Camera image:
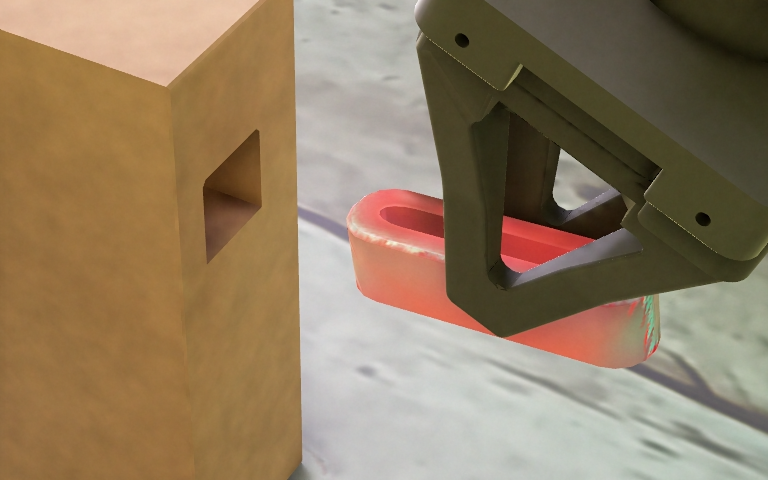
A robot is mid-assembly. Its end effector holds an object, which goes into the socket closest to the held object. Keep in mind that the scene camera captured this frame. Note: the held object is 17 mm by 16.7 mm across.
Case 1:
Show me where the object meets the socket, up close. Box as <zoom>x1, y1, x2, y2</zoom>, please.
<zoom>80, 0, 470, 390</zoom>
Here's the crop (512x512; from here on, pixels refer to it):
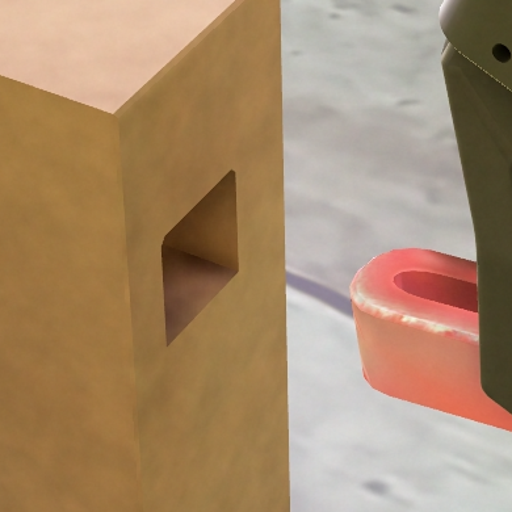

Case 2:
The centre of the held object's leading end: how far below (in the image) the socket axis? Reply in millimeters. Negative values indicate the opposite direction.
-1

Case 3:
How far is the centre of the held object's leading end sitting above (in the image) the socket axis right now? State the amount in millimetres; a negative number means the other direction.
1

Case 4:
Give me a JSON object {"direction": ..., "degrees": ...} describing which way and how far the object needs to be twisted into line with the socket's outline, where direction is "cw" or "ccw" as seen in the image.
{"direction": "cw", "degrees": 3}

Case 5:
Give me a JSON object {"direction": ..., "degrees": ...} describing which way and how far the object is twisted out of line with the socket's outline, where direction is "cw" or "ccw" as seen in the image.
{"direction": "ccw", "degrees": 3}

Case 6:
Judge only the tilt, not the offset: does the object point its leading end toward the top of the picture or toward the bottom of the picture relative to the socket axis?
Down

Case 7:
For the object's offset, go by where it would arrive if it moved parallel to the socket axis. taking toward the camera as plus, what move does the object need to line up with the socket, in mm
-1 mm

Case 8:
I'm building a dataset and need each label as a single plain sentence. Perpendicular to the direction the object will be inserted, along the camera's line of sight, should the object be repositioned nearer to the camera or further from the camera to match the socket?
It should be repositioned further from the camera.

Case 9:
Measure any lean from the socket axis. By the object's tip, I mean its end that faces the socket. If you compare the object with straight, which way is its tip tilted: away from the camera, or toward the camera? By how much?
Away from the camera, 5 degrees

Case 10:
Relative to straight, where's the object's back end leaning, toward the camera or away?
It's leaning toward the camera.
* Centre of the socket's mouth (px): x=200, y=256
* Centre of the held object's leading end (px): x=363, y=308
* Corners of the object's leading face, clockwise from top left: x=373, y=247, x=385, y=330, x=354, y=368, x=341, y=285
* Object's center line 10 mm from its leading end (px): x=420, y=323
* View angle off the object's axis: 63°
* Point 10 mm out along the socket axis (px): x=255, y=276
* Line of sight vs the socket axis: 65°
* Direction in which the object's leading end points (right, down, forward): [-0.86, -0.24, 0.45]

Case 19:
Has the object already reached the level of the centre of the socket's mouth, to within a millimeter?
No
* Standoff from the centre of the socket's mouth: 30 mm
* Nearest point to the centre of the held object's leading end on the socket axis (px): x=364, y=315
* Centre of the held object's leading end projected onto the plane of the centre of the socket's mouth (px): x=200, y=248
